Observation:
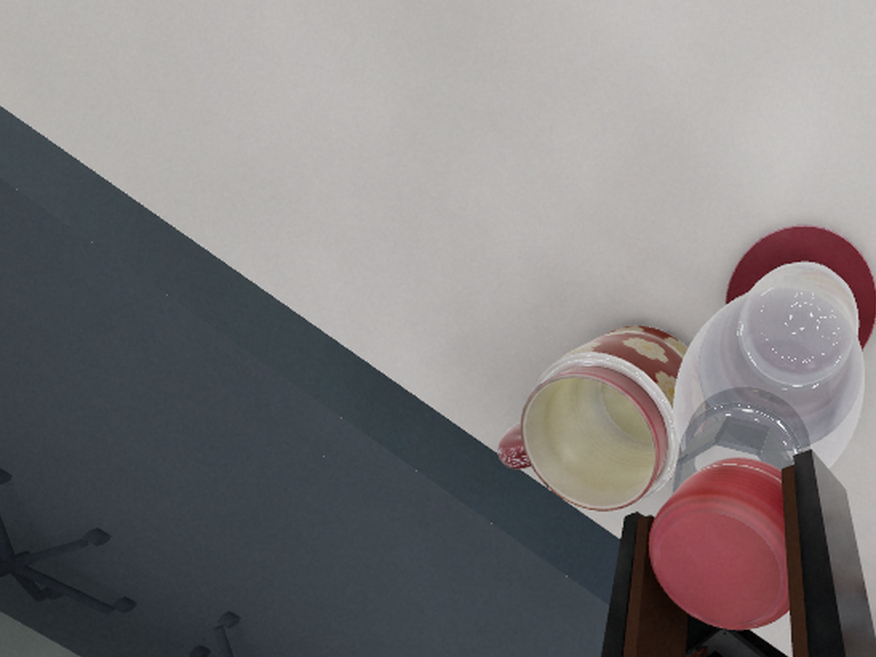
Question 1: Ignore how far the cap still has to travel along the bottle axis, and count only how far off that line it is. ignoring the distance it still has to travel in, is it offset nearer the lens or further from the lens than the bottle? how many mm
further from the lens, 2.1 mm

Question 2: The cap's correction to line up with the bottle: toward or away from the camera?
Toward

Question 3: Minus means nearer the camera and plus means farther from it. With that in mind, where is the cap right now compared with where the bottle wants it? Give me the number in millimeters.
+2.1 mm

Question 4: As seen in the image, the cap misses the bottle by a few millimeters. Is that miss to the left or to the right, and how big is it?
To the right, 6.3 mm

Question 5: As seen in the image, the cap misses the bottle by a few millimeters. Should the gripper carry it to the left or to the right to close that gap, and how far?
To the left, 6.3 mm

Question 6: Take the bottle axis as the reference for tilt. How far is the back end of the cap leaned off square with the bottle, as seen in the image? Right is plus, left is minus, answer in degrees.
-8°

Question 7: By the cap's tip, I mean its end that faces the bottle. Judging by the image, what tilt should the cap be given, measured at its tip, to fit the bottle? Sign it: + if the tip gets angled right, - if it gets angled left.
-8°

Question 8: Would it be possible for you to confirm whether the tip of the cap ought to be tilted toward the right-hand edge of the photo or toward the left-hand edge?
It ought to be tilted toward the left-hand edge.
